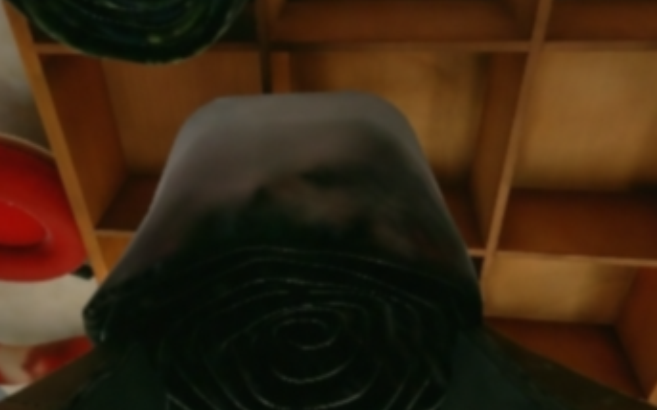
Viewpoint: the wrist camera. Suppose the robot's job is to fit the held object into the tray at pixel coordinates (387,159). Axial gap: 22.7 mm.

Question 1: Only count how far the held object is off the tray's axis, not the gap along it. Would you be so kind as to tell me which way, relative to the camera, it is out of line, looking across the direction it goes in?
Away from the camera
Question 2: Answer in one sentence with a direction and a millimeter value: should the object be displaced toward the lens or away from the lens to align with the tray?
It should be displaced 5.4 mm toward the lens.
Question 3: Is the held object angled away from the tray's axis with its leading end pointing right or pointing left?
Left
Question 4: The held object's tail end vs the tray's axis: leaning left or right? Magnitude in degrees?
7 deg right
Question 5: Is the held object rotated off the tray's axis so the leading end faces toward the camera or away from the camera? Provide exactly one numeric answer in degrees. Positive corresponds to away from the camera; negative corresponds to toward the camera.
+1
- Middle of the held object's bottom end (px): (294, 201)
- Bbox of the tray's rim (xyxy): [269, 49, 529, 250]
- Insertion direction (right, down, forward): [0.15, -0.57, 0.81]
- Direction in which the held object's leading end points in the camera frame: [0.03, -0.56, 0.83]
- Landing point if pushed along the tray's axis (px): (301, 166)
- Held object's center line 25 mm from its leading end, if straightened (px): (285, 250)
